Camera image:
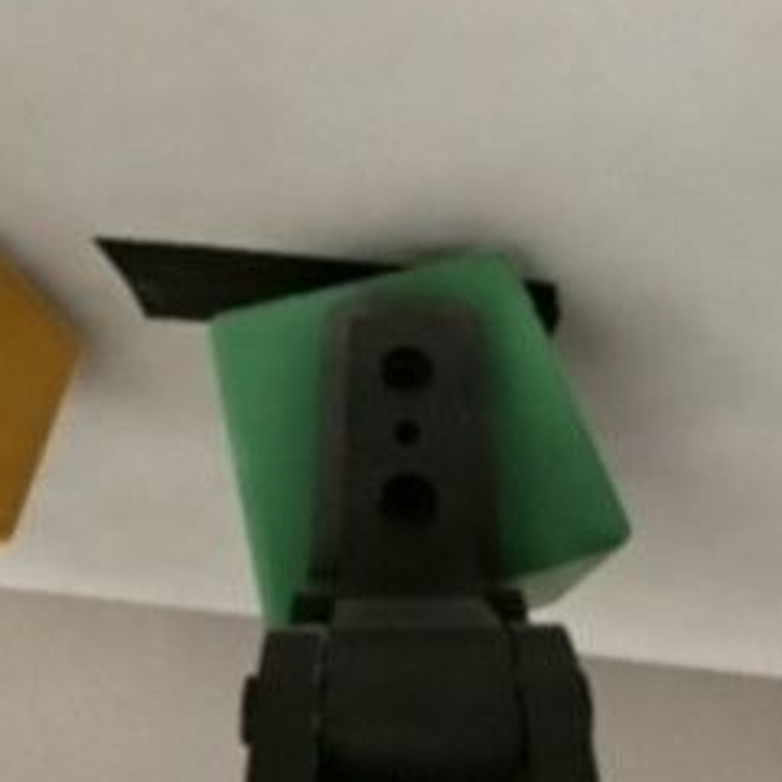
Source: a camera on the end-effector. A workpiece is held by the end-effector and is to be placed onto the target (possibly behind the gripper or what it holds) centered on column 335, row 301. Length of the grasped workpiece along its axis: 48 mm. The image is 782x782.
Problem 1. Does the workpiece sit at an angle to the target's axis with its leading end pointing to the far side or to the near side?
far side

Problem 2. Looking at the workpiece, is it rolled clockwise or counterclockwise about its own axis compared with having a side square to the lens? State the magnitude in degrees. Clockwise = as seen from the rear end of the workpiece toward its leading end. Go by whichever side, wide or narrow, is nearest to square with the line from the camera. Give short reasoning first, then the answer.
Across its leading end, its midline runs from (232, 382) to (488, 318)
Square to the camera, that would run from (236, 389) to (489, 310)
So it's rolled about 7° clockwise
Answer: clockwise, 7°

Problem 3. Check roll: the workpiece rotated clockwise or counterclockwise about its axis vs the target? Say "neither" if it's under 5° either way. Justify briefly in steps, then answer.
Across its leading end, its midline runs from (232, 382) to (488, 318)
Matched to the target, that would run from (233, 384) to (488, 316)
So it's rolled about 1° clockwise
Answer: neither

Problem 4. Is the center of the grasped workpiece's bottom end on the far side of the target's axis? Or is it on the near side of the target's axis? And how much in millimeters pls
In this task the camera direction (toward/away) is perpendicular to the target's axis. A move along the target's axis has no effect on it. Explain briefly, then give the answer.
Leading end at (364, 349), target at (335, 301)
Gap along the axis ≈ 12.6 mm
Pushed straight on, it lands at (373, 289)
Its miss has a component of 18.2 px to the near side
Scale that way ≈ 2.67 px/mm
Offset = 18.2 / 2.67 = 6.8 mm
Answer: near side, 6.8 mm
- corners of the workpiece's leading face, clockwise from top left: (203, 312), (506, 242), (474, 374), (253, 433)
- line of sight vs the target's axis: 60°
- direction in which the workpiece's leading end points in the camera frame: [-0.29, -0.83, 0.47]
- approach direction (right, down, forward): [0.11, -0.87, 0.48]
